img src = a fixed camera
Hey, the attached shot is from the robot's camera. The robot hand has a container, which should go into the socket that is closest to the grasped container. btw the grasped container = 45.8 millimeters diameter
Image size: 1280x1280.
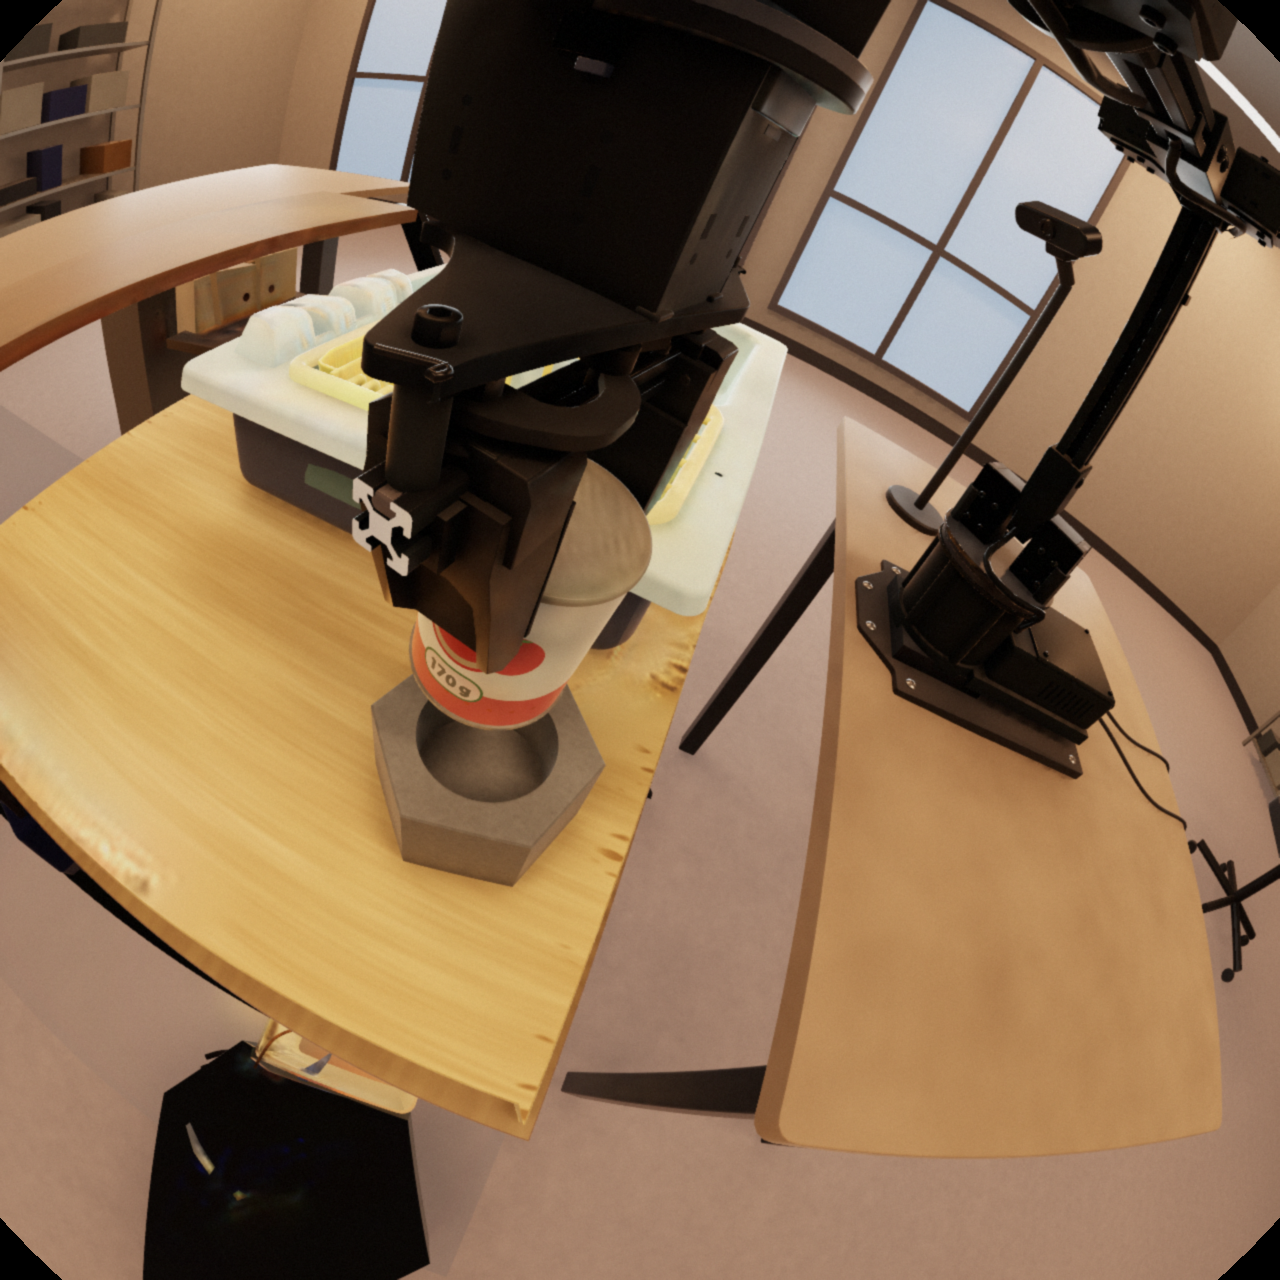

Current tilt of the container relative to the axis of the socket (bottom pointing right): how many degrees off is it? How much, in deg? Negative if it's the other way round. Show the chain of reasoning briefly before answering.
Bottom at [489, 656]
10 mm back along its center line: [497, 637]
If it were straight, that would be at [494, 633]
The difference has a component of 3.8 px right
At about 3.72 px/mm, that's 3.8 / 3.72 = 1.0 mm
Its upper end leans asin(1.0 / 10) = 6° that way, so its bottom points left
Answer: -6
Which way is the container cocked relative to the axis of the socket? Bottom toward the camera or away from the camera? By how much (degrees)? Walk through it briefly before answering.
If it were straight, the container would be seen about 39° from end-on
It's seen about 34° from end-on
Its upper end leans 39 - 34 = 5° toward the camera, so its bottom points away from the camera
Answer: 5° away
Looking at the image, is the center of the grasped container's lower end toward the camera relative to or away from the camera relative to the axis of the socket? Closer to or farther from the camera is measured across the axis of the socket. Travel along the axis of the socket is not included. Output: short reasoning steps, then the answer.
Bottom at [489, 656], socket at [487, 736]
Gap along the axis ≈ 37.0 mm
Pushed straight in, it lands at [475, 725]
Its miss has a component of 7.7 px away from the camera
Scale that way ≈ 2.59 px/mm
Offset = 7.7 / 2.59 = 3.0 mm
Answer: away
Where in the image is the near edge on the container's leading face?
[472, 727]
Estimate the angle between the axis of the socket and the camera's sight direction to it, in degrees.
31
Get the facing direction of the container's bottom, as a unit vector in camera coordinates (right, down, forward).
[-0.41, 0.53, 0.74]
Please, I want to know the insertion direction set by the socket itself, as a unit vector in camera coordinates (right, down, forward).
[-0.32, 0.63, 0.70]
